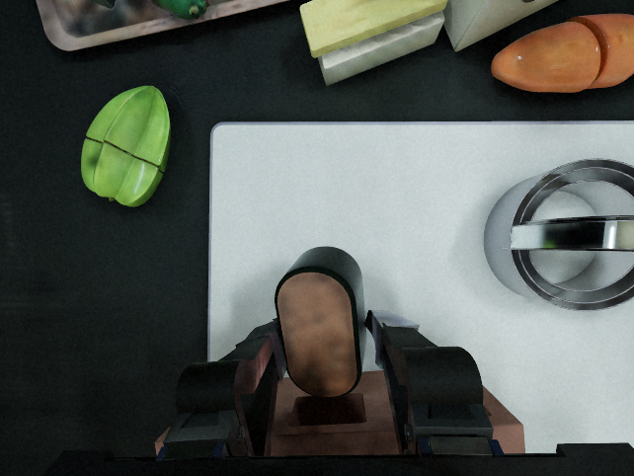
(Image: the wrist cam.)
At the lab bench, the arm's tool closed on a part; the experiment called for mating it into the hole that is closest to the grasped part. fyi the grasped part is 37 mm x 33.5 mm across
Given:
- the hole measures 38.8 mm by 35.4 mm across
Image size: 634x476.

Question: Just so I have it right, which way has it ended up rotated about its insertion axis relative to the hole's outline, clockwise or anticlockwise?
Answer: Clockwise
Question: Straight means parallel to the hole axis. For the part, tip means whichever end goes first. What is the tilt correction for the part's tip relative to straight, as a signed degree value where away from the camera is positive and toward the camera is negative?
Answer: -16°
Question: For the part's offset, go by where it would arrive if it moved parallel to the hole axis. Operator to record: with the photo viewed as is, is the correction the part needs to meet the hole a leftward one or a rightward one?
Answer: Leftward
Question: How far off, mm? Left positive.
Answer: -3.7 mm
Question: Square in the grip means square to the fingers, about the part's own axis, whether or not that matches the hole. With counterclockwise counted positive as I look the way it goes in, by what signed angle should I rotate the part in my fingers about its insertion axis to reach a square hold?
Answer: 10°
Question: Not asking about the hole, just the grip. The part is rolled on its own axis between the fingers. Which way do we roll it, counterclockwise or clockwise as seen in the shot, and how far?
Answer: Counterclockwise, 10°
